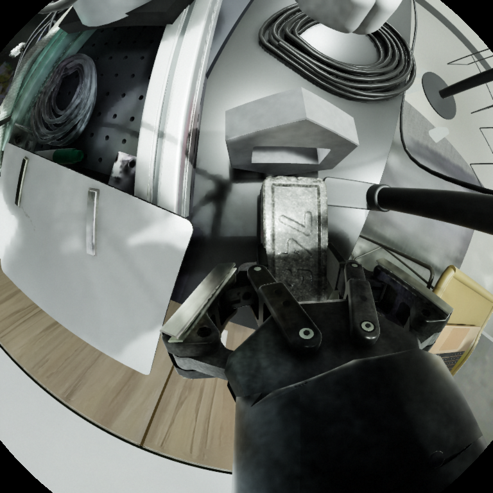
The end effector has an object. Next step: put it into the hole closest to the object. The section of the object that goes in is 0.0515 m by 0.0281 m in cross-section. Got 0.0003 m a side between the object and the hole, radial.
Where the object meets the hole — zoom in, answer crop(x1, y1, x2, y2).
crop(190, 80, 450, 340)
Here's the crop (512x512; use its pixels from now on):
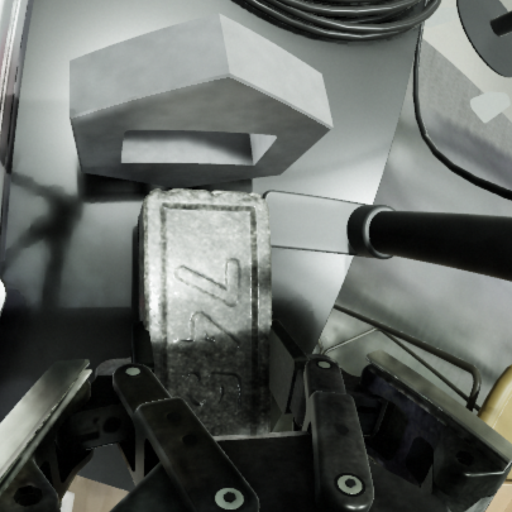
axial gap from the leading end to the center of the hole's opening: 0.8 cm

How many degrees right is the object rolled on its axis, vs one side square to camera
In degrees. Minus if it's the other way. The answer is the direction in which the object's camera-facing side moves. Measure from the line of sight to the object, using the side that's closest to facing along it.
12
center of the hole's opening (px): [196, 148]
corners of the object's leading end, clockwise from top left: [149, 185], [260, 188], [241, 206], [144, 204]
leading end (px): [199, 196]

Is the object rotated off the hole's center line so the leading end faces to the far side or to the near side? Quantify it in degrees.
0 degrees
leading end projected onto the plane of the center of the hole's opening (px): [198, 177]

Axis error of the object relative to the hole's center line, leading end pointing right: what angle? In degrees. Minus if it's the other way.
1

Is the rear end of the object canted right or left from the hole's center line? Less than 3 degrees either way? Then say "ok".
ok

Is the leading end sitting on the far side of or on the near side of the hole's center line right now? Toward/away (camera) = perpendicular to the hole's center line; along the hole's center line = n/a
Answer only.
far side

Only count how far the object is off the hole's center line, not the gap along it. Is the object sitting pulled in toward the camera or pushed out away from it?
Pushed out away from the camera, 32 mm.

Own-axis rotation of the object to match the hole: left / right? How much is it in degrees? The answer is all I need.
0 degrees
